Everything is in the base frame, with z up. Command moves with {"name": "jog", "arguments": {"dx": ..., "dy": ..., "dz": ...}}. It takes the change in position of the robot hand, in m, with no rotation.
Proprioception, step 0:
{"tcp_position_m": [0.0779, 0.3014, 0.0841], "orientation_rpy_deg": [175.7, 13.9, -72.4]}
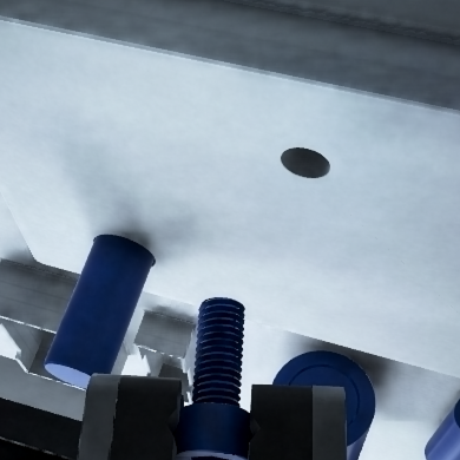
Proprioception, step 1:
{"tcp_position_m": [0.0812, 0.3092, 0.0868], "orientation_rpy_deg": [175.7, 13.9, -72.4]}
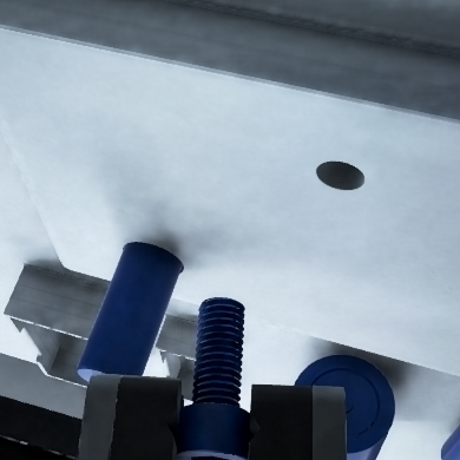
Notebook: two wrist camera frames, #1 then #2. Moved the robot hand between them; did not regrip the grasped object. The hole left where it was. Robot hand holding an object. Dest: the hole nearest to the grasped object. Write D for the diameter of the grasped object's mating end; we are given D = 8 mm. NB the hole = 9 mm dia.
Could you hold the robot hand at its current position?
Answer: {"name": "jog", "arguments": {"dx": 0.0000, "dy": 0.0000, "dz": 0.0000}}

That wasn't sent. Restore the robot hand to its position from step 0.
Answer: {"name": "jog", "arguments": {"dx": -0.0033, "dy": -0.0078, "dz": -0.0027}}

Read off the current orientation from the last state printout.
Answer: [175.7, 13.9, -72.4]
